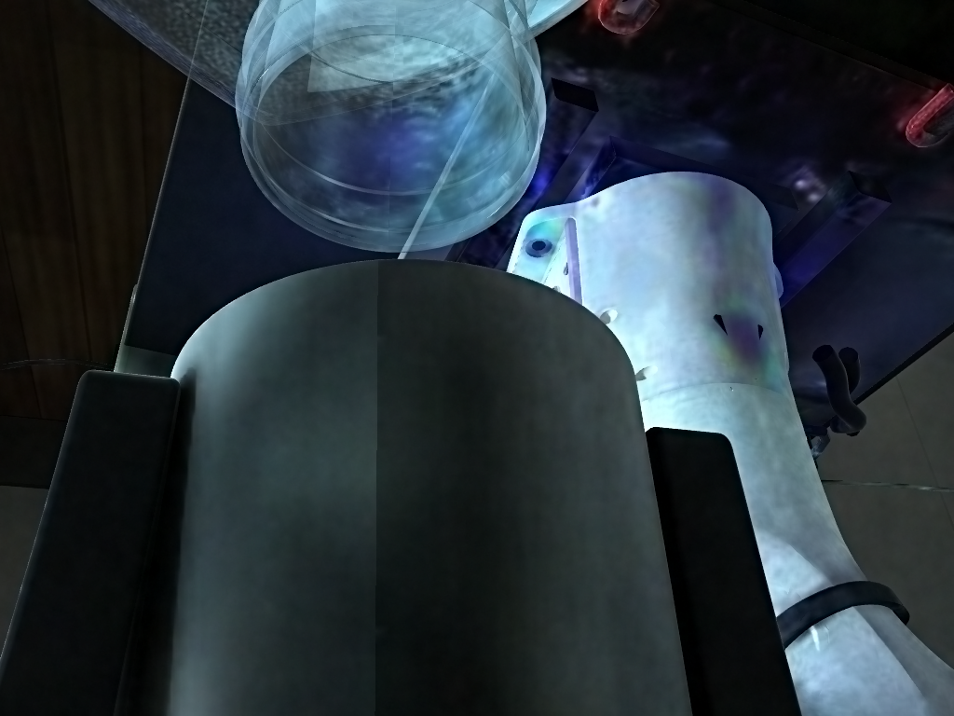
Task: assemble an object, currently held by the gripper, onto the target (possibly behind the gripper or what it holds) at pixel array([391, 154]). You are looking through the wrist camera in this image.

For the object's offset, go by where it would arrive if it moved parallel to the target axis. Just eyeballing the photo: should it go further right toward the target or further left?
It should go further left.
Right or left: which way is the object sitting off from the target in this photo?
right
